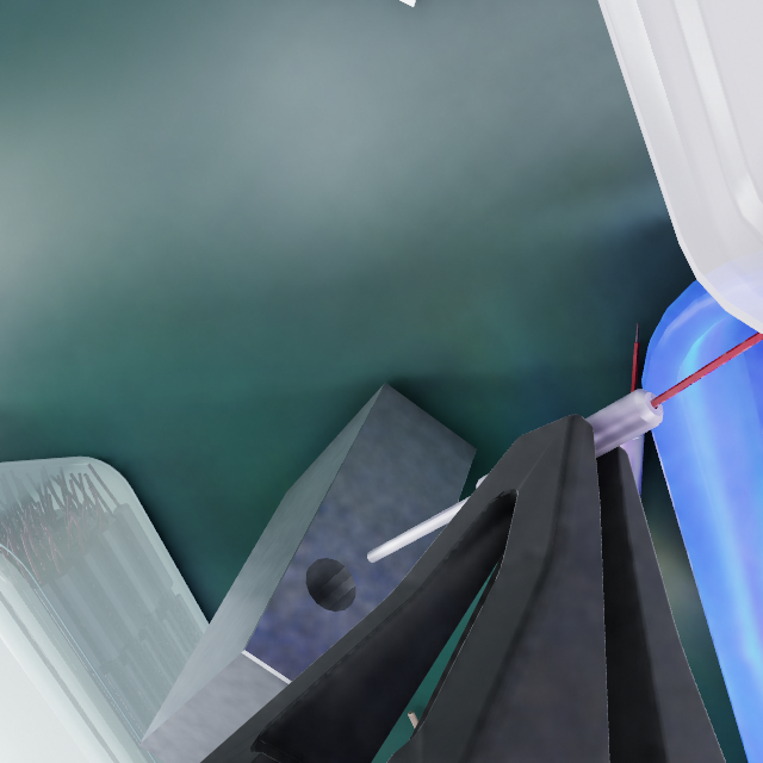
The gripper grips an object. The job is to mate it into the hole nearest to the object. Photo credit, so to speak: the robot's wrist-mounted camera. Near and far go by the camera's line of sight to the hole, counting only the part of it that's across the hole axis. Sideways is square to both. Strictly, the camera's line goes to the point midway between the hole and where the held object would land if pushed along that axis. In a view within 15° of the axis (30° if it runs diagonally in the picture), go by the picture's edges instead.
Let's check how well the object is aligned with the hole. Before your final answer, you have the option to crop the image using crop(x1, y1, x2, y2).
crop(290, 450, 490, 650)
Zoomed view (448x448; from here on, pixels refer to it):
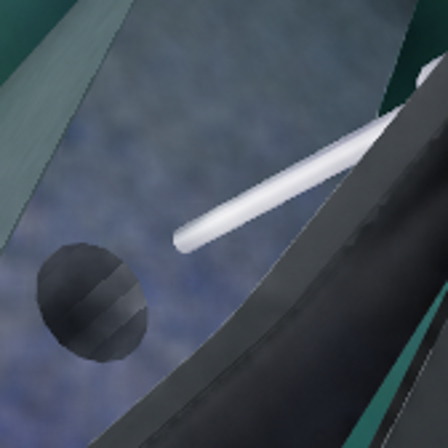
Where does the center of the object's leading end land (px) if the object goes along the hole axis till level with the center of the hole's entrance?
[128, 287]
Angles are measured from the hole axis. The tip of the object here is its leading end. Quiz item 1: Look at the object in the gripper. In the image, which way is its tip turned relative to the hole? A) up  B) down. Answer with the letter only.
A
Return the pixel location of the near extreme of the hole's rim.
[52, 336]
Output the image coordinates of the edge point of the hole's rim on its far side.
[130, 268]
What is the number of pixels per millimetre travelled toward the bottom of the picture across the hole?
10.9
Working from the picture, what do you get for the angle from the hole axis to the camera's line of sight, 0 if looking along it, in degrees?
38 degrees
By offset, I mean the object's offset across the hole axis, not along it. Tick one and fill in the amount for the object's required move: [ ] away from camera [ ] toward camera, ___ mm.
Toward camera, 4 mm
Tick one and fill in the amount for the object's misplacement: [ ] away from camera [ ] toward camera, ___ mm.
Away from camera, 4 mm
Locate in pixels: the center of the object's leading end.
[181, 242]
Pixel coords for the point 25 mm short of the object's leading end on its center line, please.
[352, 147]
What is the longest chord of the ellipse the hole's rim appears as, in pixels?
129 px
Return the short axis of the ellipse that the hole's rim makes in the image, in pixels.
101 px
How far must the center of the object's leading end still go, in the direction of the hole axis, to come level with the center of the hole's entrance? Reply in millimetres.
10 mm
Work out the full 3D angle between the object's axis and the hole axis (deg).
8 degrees
